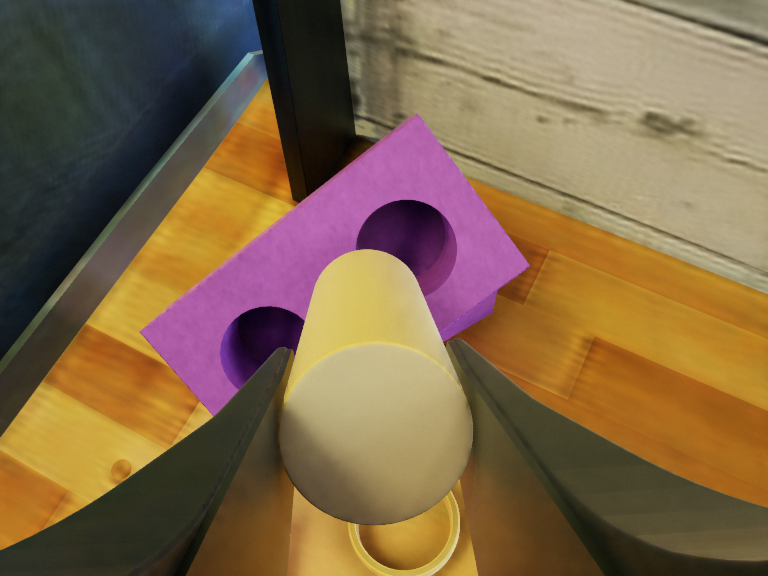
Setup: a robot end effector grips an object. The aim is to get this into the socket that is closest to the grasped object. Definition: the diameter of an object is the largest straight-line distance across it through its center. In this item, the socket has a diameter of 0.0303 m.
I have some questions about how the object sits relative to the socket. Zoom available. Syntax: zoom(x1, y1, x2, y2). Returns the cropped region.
zoom(180, 140, 530, 490)
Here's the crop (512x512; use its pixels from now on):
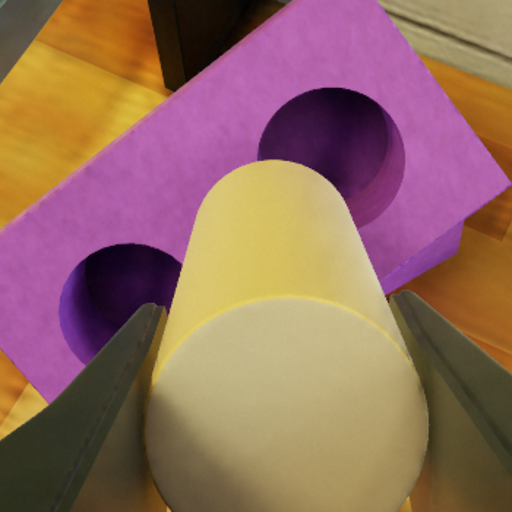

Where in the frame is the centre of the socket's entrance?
(331, 161)

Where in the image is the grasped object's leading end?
(273, 238)

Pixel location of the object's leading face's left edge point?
(193, 239)

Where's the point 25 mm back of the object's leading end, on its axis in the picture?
(275, 272)

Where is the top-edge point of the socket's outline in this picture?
(331, 87)

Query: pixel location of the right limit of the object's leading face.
(353, 237)

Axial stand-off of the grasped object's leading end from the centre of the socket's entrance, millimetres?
Unclear from nearly end-on: probably 16 to 39 mm. A side view would help.

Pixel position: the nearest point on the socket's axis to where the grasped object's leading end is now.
(338, 183)

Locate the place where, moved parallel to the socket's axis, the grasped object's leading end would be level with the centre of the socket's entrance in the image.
(273, 211)

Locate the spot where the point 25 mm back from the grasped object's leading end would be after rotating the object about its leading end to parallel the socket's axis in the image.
(274, 273)

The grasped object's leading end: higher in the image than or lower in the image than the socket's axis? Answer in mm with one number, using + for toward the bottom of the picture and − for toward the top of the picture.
10.2

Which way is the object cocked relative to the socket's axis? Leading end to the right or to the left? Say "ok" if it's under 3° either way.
ok
